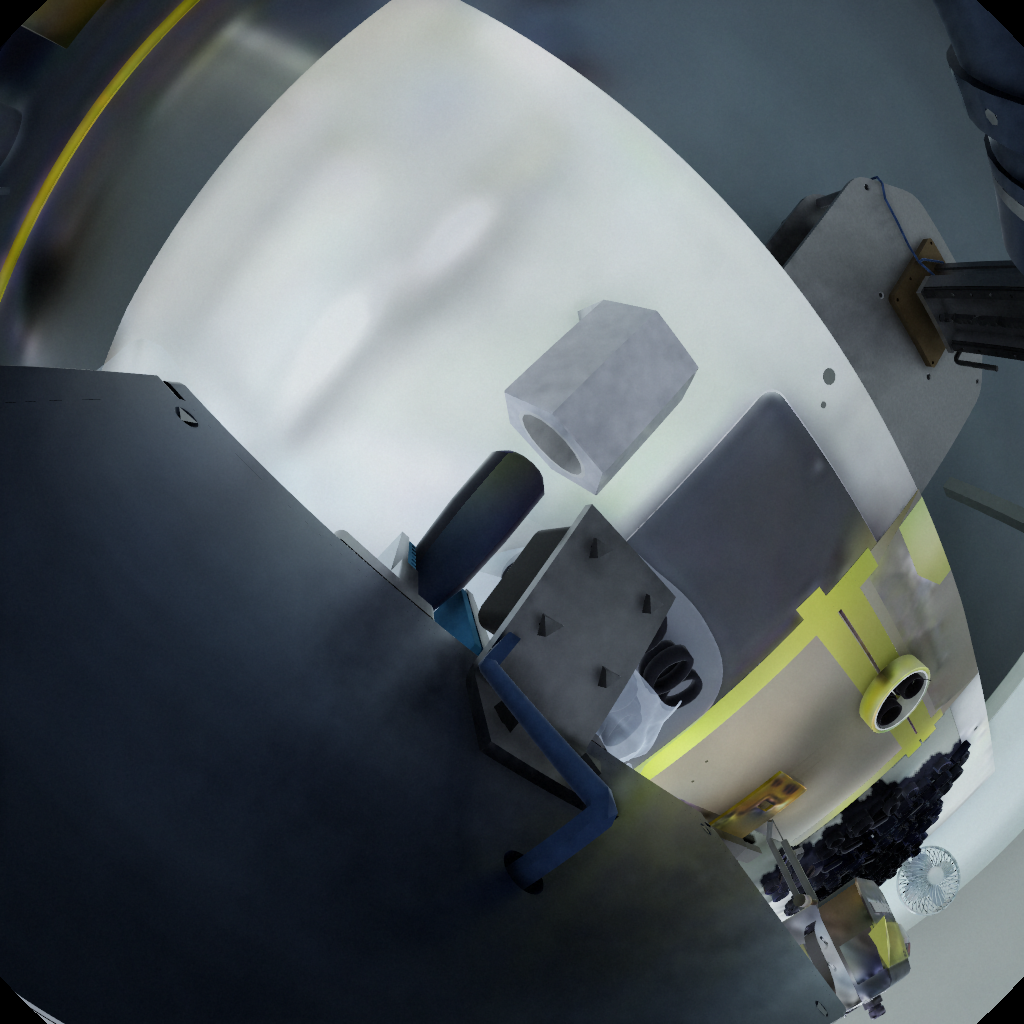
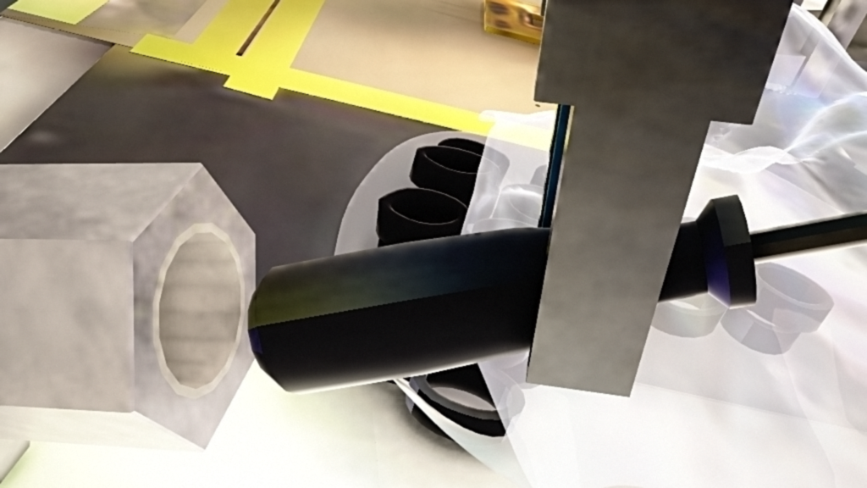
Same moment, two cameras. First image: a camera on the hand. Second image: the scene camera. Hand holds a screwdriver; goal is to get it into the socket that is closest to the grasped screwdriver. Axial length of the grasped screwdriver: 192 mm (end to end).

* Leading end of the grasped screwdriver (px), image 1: (523, 468)
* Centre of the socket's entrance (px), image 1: (551, 445)
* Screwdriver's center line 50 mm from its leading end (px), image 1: (446, 562)
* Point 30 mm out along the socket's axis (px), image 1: (500, 498)
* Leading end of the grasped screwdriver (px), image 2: (273, 331)
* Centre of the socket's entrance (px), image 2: (204, 308)
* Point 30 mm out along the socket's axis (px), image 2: (347, 313)
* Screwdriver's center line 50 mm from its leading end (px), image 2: (515, 288)
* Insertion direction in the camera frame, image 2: [-0.98, -0.01, 0.19]
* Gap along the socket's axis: 13.9 mm
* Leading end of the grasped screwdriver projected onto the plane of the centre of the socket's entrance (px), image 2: (209, 328)
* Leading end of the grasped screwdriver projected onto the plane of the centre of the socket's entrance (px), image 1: (546, 445)
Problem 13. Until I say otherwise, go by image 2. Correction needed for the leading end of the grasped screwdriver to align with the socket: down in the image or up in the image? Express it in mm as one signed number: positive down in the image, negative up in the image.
-4.0
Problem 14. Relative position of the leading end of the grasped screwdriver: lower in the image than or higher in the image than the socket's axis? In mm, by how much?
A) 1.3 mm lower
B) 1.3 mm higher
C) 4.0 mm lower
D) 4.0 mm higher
C
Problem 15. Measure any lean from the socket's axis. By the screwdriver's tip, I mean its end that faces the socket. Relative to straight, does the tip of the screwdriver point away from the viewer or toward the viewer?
away
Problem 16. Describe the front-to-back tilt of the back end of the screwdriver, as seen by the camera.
Leaning toward the camera
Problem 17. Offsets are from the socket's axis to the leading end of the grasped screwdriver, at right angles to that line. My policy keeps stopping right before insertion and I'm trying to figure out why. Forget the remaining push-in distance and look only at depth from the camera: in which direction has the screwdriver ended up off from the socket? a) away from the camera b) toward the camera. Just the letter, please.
a
